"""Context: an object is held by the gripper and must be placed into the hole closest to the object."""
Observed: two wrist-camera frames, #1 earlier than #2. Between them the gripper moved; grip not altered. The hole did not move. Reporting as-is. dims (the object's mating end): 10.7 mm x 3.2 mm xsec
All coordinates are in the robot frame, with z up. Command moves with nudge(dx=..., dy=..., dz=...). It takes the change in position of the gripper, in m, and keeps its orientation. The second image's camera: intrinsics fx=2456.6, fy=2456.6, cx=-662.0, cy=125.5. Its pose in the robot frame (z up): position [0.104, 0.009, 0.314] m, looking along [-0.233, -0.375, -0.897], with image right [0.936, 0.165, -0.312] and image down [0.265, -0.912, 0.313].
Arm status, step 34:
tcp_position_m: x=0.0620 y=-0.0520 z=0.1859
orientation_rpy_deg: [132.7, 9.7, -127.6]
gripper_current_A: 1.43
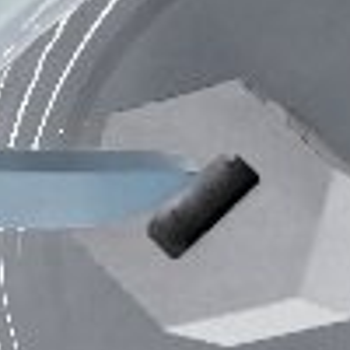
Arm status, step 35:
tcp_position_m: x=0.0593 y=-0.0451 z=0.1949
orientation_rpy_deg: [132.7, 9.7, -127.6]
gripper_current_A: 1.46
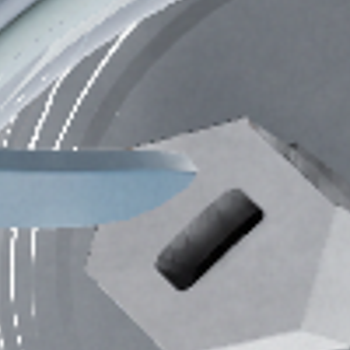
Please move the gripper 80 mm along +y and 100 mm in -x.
nudge(dx=-0.1000, dy=0.0800, dz=0.0000)
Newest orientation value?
[132.7, 9.7, -127.6]
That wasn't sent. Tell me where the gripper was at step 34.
x=0.0620 y=-0.0520 z=0.1859
